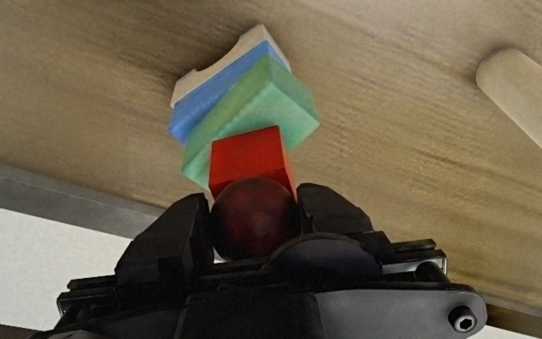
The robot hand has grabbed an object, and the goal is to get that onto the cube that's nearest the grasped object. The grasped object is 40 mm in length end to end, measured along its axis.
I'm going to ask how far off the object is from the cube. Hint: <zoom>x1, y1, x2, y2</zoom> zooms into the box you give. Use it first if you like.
<zoom>150, 110, 350, 310</zoom>
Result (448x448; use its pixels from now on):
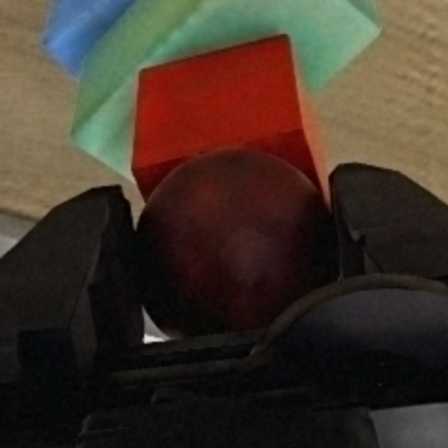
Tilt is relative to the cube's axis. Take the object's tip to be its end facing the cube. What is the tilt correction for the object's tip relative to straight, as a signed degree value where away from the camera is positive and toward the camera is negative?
-4°
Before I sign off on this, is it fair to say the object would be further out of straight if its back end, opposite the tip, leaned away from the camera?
No
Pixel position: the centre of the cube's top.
x=237, y=212
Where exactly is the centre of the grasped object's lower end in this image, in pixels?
x=234, y=218
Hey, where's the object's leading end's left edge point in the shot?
x=145, y=223
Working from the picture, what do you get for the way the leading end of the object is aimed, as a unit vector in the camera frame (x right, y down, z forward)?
[-0.07, -0.55, 0.83]
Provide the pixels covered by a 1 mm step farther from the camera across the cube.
4.5
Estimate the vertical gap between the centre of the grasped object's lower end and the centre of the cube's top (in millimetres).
2
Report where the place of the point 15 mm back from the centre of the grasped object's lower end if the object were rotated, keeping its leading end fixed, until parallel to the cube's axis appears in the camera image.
x=237, y=285
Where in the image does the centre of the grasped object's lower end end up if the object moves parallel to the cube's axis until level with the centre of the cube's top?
x=233, y=211
